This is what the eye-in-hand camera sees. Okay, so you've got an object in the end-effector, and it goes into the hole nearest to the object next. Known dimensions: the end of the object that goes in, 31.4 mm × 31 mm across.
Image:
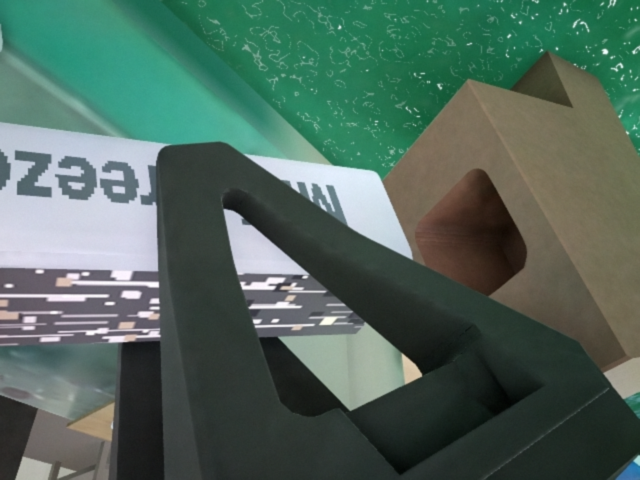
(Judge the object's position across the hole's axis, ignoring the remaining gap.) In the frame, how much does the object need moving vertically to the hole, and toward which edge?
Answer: 4 mm, toward the top edge

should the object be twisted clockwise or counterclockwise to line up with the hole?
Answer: clockwise

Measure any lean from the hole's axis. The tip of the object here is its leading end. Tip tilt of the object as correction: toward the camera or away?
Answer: As correction, the tip should be tilted 4° away from the camera.
